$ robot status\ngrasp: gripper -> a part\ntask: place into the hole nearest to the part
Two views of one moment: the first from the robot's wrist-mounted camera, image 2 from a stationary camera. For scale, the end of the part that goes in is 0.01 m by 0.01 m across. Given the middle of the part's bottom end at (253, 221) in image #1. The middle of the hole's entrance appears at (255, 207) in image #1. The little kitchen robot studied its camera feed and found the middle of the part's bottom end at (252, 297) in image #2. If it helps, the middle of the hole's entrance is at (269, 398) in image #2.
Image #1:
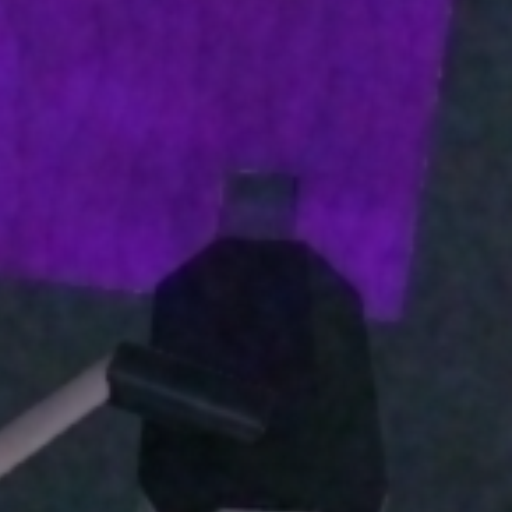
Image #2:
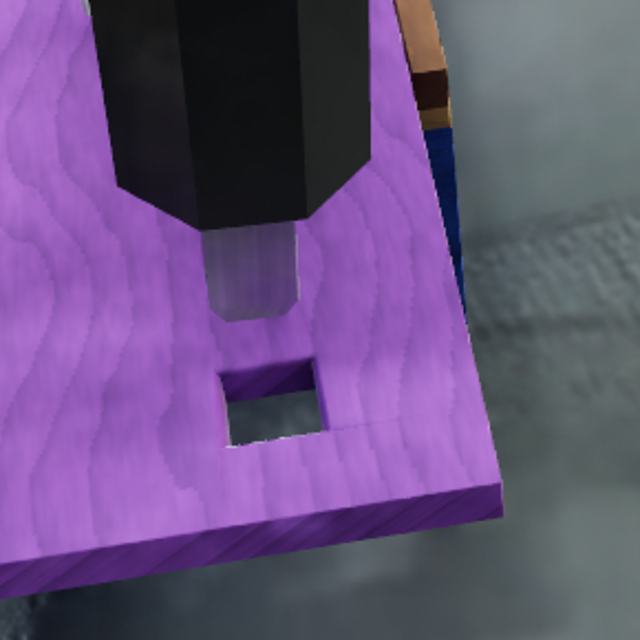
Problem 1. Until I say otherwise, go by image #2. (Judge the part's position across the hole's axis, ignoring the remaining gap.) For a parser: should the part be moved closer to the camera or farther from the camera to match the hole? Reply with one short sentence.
It should be moved closer to the camera.
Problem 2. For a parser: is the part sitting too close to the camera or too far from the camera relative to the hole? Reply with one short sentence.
It is too far from the camera.
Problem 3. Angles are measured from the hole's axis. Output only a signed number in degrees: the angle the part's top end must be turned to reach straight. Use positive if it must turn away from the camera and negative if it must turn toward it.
3
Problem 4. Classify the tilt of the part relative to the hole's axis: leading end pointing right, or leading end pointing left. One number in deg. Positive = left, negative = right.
5
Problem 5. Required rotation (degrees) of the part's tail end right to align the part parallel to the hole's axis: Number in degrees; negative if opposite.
-5
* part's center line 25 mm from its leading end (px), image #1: (255, 327)
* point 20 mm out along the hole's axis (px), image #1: (246, 277)
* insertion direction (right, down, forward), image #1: [0.12, -0.45, 0.89]
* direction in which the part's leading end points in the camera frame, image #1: [0.04, -0.49, 0.87]
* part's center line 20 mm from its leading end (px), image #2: (241, 167)
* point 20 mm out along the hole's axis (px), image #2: (245, 276)
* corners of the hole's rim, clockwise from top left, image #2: (216, 370), (313, 354), (324, 427), (223, 443)
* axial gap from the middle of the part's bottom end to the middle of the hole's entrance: 12.2 mm
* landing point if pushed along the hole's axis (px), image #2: (266, 369)
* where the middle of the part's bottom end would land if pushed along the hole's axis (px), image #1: (258, 181)
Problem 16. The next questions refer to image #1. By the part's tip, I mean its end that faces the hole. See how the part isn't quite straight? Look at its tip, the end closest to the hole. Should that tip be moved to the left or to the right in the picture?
Right
